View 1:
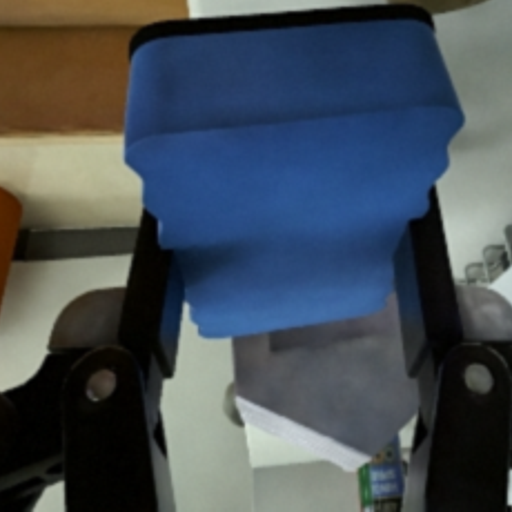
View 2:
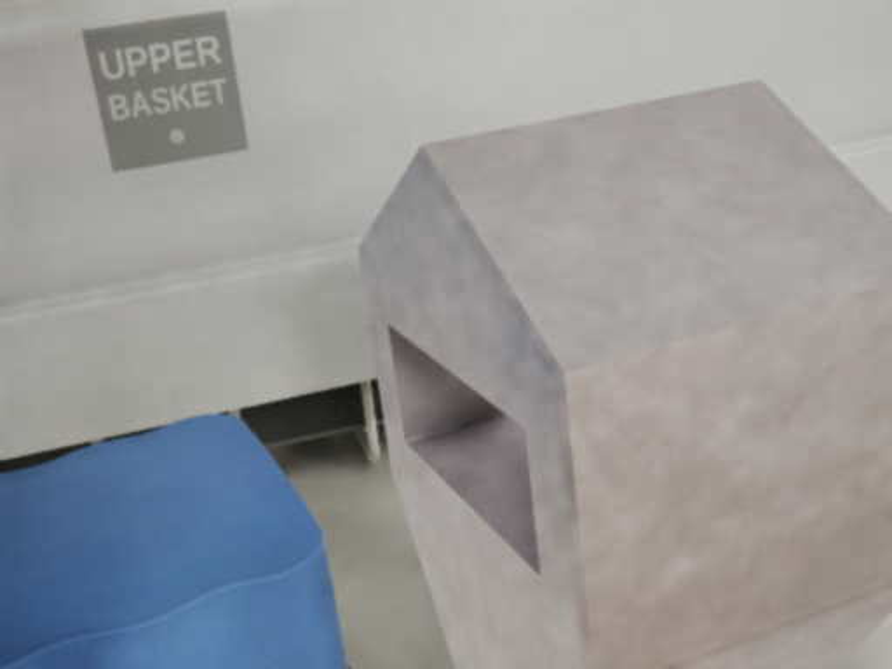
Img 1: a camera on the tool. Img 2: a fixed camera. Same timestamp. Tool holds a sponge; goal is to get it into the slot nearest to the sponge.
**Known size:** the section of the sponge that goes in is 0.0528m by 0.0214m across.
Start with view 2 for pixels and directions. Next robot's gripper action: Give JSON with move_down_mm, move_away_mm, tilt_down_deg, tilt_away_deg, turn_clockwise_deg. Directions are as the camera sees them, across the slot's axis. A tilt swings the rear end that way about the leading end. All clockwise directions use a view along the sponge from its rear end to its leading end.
{"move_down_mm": -7.5, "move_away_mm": 17.8, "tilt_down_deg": -2, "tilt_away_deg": 0, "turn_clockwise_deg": 0}
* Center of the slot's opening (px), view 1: (345, 304)
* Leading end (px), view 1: (291, 289)
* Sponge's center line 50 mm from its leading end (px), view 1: (292, 217)
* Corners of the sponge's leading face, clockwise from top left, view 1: (210, 265), (360, 243), (375, 314), (213, 341)
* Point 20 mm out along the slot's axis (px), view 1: (351, 286)
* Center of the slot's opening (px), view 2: (455, 436)
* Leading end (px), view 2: (296, 539)
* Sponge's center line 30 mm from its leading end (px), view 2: (60, 618)
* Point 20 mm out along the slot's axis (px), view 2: (330, 471)
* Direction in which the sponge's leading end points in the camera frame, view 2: [0.91, -0.26, 0.32]
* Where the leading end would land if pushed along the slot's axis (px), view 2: (508, 476)
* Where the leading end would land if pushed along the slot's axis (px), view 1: (289, 317)
